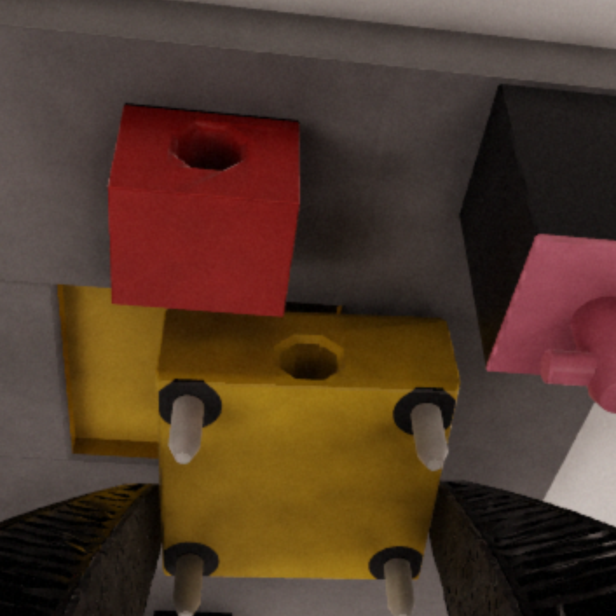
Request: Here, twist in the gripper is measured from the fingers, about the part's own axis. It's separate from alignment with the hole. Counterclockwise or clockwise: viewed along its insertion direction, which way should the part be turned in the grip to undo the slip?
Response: It should be turned counterclockwise in the grip.
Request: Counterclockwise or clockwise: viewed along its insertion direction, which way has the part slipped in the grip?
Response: It has slipped clockwise in the grip.
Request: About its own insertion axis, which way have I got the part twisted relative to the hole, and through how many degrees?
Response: Counterclockwise, through 3 degrees.
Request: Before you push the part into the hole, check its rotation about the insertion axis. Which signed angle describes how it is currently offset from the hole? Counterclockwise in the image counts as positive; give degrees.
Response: +3°
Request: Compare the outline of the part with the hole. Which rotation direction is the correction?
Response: Clockwise
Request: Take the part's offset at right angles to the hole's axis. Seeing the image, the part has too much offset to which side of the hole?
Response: The right
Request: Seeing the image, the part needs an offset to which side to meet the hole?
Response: The left
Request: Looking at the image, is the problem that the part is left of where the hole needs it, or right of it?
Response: It's right of it.
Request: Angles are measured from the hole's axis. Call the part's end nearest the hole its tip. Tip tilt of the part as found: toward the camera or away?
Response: As found, the tip is tilted 9° away from the camera.
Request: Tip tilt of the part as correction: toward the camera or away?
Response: As correction, the tip should be tilted 9° toward the camera.
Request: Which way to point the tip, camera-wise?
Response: Toward the camera.
